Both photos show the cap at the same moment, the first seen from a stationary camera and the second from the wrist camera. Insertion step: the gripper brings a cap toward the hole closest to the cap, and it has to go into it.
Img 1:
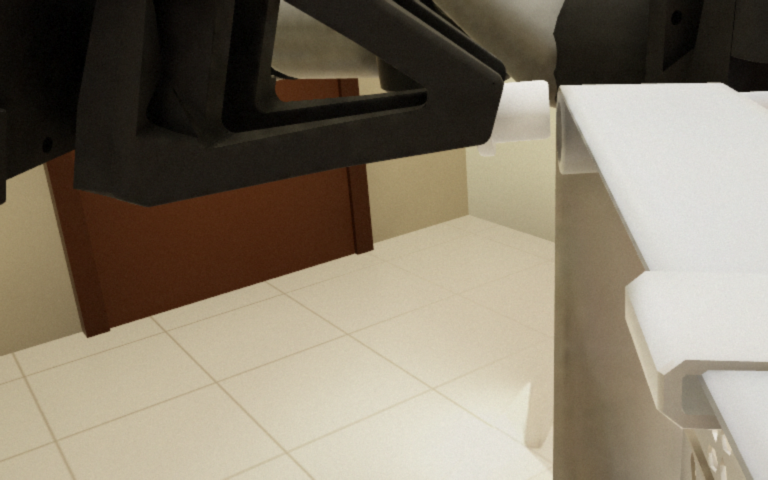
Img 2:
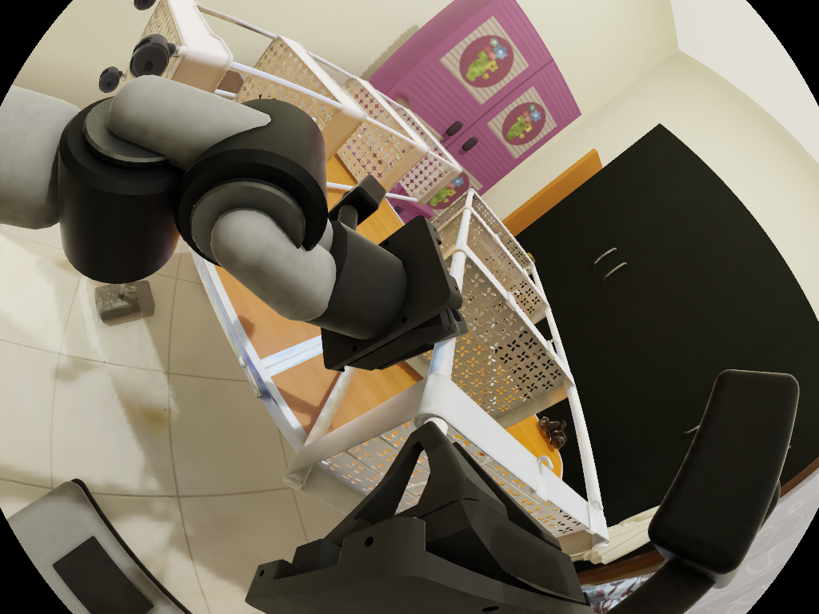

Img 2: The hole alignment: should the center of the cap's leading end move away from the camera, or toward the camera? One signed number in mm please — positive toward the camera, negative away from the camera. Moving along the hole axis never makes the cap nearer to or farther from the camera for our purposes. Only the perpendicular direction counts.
-4.2
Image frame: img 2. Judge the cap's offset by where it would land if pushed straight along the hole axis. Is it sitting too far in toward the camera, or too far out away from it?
Too far in toward the camera
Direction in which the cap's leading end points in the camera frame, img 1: [0.98, -0.05, -0.21]
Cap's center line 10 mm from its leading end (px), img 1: (503, 113)
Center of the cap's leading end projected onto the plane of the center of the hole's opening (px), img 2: (436, 421)
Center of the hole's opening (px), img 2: (430, 425)
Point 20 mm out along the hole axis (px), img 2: (423, 454)
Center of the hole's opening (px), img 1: (559, 132)
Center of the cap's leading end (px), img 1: (549, 109)
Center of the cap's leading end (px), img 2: (436, 424)
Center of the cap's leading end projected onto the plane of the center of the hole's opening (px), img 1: (559, 108)
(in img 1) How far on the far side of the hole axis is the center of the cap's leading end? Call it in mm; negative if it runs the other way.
-0.8
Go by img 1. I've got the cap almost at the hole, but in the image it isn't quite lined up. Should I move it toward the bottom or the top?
bottom
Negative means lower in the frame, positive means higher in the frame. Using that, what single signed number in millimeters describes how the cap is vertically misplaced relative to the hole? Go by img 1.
+5.2 mm
